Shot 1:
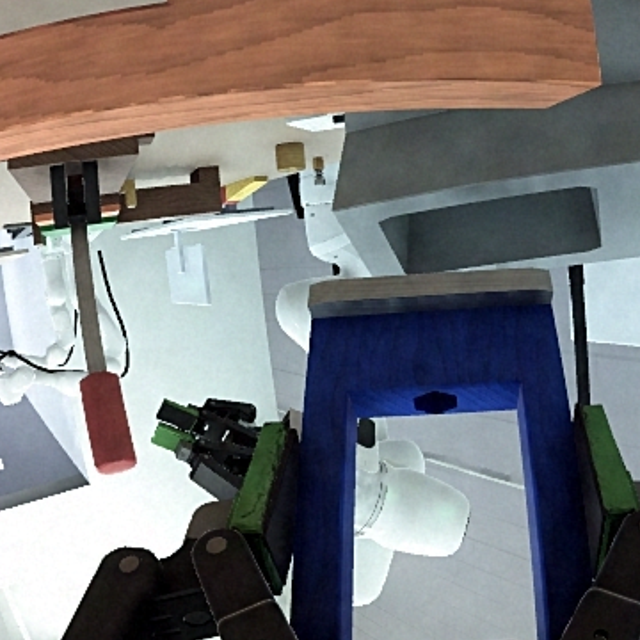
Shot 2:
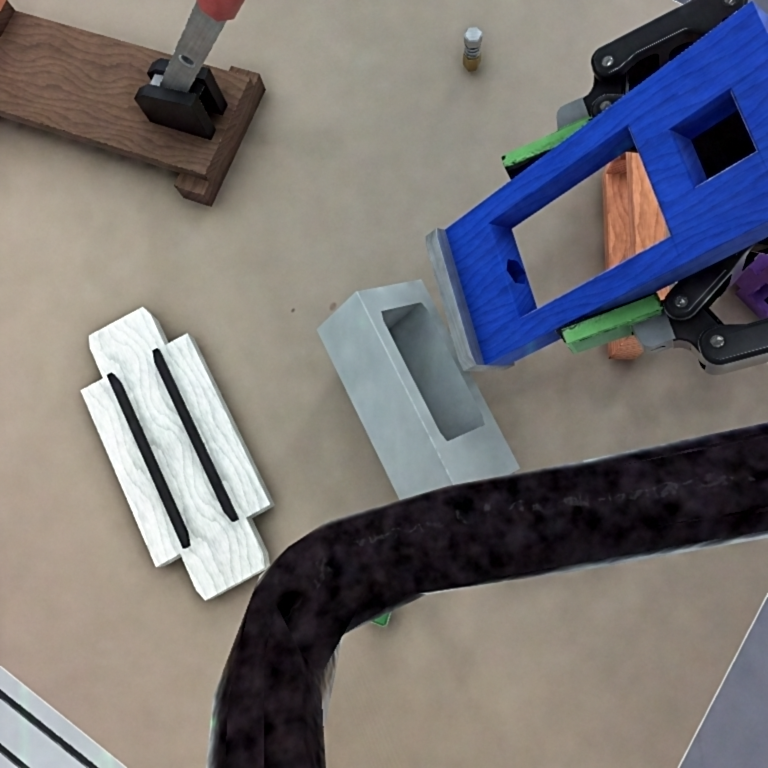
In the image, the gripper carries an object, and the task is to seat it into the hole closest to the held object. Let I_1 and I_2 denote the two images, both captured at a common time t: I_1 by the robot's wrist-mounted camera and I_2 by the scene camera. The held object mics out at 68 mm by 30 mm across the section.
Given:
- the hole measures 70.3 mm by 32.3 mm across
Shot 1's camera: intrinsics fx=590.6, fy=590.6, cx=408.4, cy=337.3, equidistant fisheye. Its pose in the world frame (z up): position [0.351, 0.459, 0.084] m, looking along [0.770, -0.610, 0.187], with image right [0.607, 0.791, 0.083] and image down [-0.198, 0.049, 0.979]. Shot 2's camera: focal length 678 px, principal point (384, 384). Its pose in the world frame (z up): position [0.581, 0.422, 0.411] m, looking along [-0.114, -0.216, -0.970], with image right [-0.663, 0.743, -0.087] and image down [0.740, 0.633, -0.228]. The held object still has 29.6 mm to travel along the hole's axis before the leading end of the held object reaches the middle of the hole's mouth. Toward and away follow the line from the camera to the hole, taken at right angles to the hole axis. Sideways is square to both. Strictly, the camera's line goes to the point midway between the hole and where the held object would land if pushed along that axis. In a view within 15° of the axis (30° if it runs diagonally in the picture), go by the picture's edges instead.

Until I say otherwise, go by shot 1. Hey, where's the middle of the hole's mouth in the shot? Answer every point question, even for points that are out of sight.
(493, 233)
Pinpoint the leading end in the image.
(431, 305)
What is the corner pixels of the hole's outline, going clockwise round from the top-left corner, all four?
(376, 219), (596, 184), (602, 249), (406, 276)
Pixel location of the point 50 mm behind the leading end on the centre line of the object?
(437, 463)
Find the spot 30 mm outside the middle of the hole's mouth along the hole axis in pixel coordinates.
(497, 310)
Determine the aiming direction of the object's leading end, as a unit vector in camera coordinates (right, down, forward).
[-0.01, -0.83, 0.56]
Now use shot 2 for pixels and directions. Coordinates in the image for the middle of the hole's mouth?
(433, 368)
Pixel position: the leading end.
(463, 304)
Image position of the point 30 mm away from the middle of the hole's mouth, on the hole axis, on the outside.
(473, 340)
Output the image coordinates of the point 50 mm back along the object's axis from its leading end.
(547, 252)
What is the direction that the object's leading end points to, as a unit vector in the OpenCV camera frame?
[-0.62, 0.35, 0.71]
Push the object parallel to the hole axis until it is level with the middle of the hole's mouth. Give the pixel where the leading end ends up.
(425, 333)
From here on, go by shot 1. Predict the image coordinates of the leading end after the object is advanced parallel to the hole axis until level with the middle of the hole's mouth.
(433, 229)
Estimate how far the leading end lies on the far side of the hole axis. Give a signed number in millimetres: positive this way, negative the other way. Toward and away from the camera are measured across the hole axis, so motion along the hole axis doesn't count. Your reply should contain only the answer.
-2
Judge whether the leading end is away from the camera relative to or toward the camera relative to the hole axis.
toward
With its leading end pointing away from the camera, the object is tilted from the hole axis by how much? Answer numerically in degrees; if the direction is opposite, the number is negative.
3
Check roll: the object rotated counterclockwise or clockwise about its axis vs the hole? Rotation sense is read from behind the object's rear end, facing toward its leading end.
clockwise
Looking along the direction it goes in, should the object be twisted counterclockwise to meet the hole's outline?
Yes.
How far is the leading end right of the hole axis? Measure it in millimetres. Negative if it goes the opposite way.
-20
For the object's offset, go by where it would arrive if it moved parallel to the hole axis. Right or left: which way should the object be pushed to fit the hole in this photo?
It should be pushed to the right.
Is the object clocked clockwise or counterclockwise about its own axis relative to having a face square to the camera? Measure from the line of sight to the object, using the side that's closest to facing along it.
counterclockwise
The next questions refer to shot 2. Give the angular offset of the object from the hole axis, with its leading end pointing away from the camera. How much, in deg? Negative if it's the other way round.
-1
